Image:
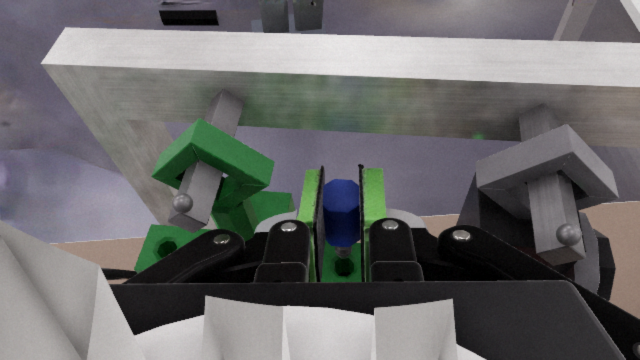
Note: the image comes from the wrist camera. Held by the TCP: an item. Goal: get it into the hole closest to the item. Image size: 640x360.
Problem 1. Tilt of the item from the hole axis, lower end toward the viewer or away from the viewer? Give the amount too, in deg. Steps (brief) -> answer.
If it were straight, the item would be seen about 25° from end-on
It's seen about 34° from end-on
Its upper end leans 34 - 25 = 9° away from the viewer, so its lower end points toward the viewer
=> toward, 9°
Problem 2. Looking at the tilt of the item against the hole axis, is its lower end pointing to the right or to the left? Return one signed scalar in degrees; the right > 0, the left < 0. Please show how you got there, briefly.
Lower end at (343, 255)
30 mm back along its center line: (341, 209)
If it were straight, that would be at (340, 219)
The difference has a component of 1.4 px to the right
At about 2.76 px/mm, that's 1.4 / 2.76 = 0.5 mm
Its upper end leans asin(0.5 / 30) = 1° that way, so its lower end points to the left
=> -1
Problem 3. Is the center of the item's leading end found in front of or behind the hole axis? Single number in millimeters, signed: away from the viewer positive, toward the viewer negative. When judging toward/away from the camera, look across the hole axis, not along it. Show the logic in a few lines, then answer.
Lower end at (343, 255), hole at (343, 265)
Gap along the axis ≈ 16.4 mm
Pushed straight in, it lands at (344, 271)
Its miss has a component of 6.0 px toward the viewer
Scale that way ≈ 2.1 px/mm
Offset = 6.0 / 2.1 = 2.9 mm
=> -2.9
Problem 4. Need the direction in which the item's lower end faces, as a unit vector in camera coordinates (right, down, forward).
[0.06, 0.68, 0.73]
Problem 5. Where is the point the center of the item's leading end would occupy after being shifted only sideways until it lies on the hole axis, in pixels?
(342, 249)
